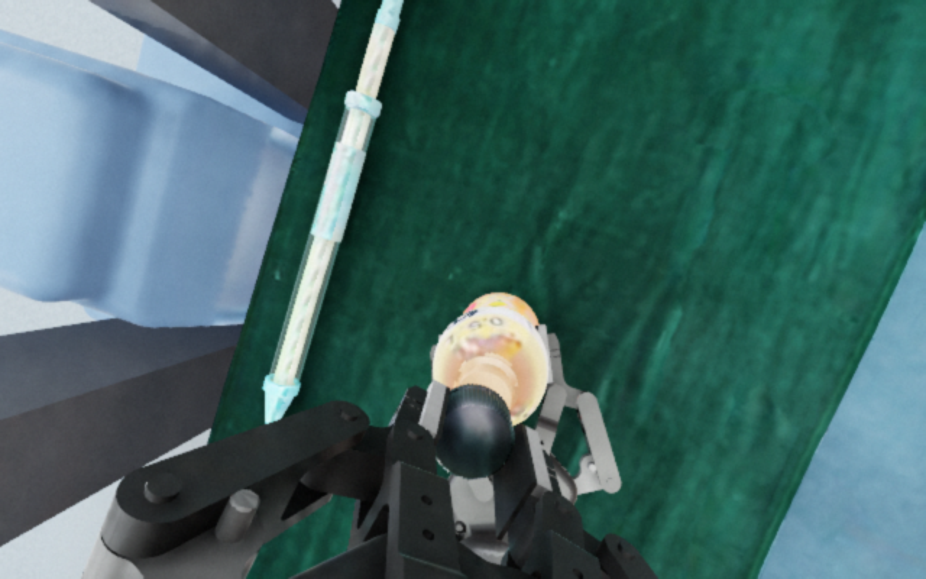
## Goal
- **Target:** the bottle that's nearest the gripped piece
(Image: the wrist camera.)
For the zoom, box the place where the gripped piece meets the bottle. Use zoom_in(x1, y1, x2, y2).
zoom_in(400, 320, 550, 470)
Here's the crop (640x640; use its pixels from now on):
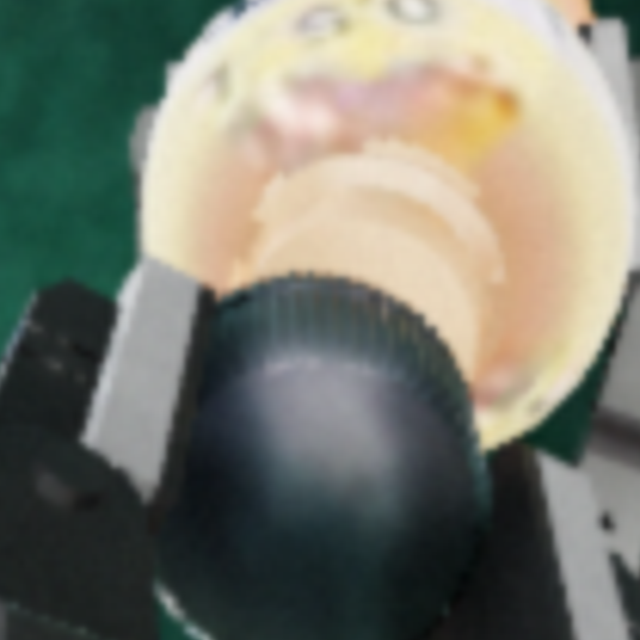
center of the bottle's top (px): (356, 339)
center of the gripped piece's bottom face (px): (307, 433)
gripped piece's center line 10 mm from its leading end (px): (310, 481)
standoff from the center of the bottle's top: 27.4 mm
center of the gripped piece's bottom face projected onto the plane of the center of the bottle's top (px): (333, 338)
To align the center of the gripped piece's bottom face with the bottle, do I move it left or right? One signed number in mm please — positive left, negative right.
-2.2
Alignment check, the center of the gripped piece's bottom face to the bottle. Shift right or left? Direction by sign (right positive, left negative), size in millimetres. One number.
2.2
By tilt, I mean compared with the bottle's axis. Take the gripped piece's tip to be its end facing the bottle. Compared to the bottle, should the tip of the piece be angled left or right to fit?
Right.
